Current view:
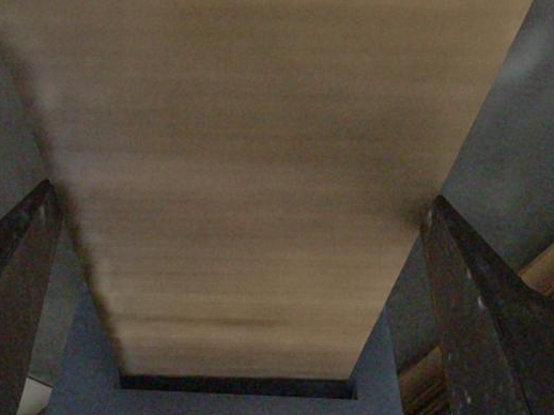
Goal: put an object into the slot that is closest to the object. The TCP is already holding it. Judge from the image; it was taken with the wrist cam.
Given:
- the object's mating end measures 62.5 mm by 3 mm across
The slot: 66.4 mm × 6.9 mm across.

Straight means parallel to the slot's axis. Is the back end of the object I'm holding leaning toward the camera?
Yes.

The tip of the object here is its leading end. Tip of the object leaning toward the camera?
No

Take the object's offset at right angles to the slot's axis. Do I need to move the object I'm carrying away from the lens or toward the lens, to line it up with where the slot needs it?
I need to move it toward the lens.

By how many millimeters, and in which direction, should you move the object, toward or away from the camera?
2.2 mm toward the camera

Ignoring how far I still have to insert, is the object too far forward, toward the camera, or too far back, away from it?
It's too far back.

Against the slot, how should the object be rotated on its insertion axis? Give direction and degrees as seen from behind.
Clockwise 2°

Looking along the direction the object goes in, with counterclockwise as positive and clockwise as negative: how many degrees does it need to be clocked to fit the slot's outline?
-2°

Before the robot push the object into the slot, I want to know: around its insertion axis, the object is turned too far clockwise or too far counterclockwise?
Too far counterclockwise

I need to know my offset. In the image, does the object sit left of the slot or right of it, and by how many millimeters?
Left of it, 0.9 mm
